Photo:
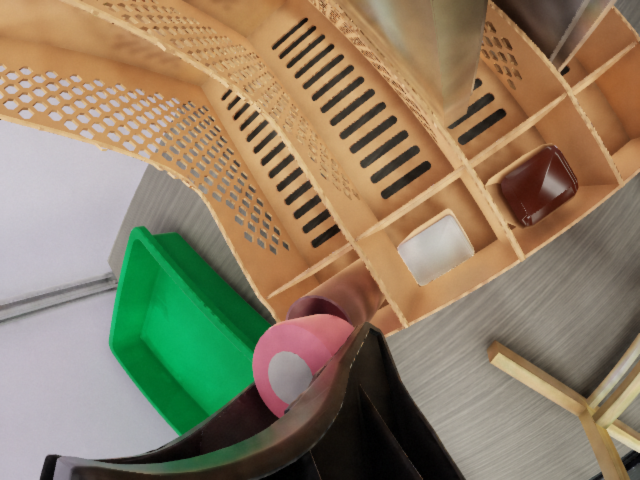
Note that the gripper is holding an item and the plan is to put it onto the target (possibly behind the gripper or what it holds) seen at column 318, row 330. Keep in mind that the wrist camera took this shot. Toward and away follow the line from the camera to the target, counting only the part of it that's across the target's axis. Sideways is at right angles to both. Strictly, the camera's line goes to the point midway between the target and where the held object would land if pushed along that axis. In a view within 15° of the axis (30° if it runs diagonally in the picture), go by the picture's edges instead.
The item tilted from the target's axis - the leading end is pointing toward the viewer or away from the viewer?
away

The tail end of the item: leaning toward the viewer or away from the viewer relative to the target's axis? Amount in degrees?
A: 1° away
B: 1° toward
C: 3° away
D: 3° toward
D

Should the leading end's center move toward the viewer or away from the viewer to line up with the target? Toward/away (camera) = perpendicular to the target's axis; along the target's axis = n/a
away

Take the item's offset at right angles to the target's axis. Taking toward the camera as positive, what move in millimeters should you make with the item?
-12 mm
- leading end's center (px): (325, 363)
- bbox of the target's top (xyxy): [285, 295, 354, 363]
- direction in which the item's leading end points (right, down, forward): [0.55, 0.08, 0.83]
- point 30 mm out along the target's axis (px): (292, 355)

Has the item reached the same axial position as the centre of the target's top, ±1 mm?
no
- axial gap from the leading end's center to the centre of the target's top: 33 mm
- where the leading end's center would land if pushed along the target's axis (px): (349, 333)
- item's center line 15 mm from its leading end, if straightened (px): (311, 380)
